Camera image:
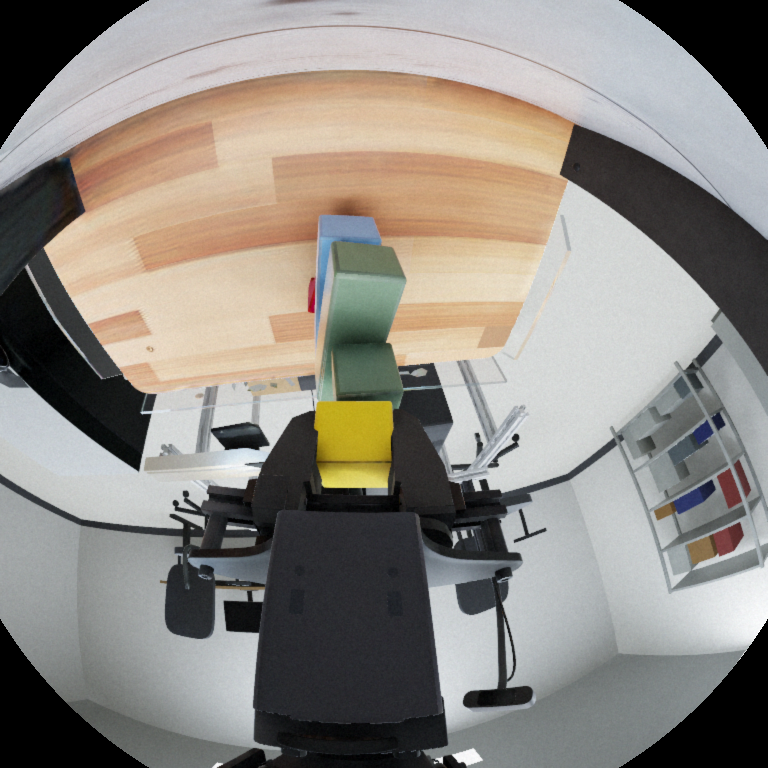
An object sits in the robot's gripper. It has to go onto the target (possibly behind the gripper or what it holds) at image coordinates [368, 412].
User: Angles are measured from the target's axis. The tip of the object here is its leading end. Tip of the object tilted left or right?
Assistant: Right
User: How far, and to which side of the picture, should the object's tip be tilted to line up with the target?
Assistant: 7.9° to the left
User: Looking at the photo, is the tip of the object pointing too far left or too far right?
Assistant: It's pointing too far right.
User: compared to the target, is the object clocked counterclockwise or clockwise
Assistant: counterclockwise
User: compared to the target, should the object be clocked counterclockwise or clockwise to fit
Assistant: clockwise
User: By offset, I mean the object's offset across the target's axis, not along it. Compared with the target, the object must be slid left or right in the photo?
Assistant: Right
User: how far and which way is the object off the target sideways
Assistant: 6.0 mm left
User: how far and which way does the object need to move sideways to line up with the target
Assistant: 6.0 mm right
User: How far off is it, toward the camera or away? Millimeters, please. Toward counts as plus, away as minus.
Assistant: +3.7 mm
